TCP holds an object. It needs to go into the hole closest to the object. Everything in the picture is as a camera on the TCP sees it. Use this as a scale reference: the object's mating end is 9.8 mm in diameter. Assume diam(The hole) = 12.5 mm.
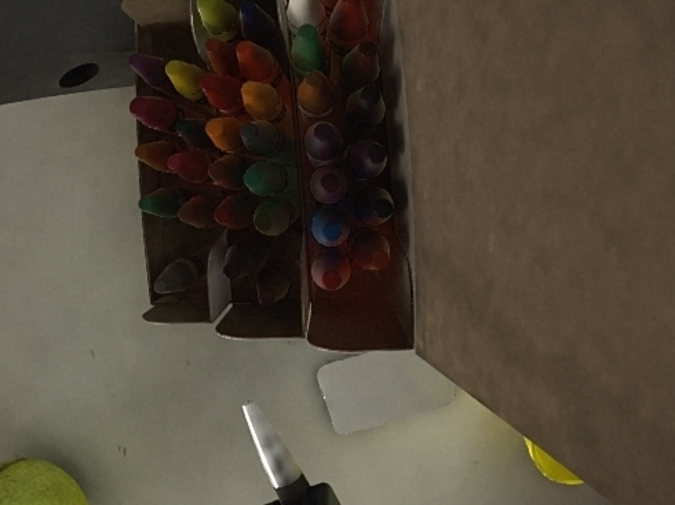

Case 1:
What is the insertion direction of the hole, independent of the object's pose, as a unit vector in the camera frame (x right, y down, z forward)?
[-0.43, -0.90, -0.10]
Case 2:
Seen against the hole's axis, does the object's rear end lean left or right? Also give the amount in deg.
0 degrees
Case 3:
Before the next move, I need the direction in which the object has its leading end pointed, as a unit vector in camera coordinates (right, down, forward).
[-0.43, -0.90, -0.10]
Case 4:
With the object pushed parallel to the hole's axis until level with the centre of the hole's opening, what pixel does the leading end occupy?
(84, 57)
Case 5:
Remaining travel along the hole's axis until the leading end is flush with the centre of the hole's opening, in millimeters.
100.2 mm
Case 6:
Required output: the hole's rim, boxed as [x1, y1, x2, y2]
[58, 63, 99, 87]
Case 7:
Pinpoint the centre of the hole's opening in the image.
(79, 75)
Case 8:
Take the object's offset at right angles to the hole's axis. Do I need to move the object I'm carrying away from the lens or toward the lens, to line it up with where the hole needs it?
I need to move it away from the lens.
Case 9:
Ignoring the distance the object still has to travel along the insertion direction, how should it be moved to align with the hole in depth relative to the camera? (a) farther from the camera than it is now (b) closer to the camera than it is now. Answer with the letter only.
a
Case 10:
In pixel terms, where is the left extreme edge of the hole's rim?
(59, 85)
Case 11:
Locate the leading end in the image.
(247, 402)
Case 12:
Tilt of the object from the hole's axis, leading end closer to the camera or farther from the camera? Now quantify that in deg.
0 degrees
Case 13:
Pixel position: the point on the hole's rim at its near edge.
(75, 67)
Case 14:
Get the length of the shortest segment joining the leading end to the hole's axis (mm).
10.4 mm
